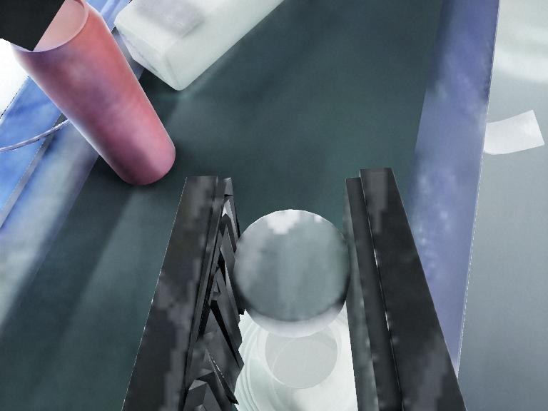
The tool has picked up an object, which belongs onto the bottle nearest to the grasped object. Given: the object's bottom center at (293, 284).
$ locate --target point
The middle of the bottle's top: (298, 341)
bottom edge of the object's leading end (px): (294, 339)
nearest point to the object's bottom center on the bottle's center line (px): (296, 332)
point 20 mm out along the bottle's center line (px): (296, 330)
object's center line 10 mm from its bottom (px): (291, 267)
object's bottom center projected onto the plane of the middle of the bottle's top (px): (295, 298)
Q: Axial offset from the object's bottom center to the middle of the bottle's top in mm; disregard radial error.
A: Can't tell exactly when looking along the axis: roughly 11 to 23 mm. A look from the side would help.
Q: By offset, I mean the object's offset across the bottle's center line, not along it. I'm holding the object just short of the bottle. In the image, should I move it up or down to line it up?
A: down
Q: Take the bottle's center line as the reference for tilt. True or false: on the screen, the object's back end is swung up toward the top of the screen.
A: True
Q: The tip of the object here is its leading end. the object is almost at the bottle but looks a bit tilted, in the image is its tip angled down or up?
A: its tip is angled down.
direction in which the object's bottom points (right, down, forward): [0.08, 0.51, 0.86]
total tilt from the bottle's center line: 7°
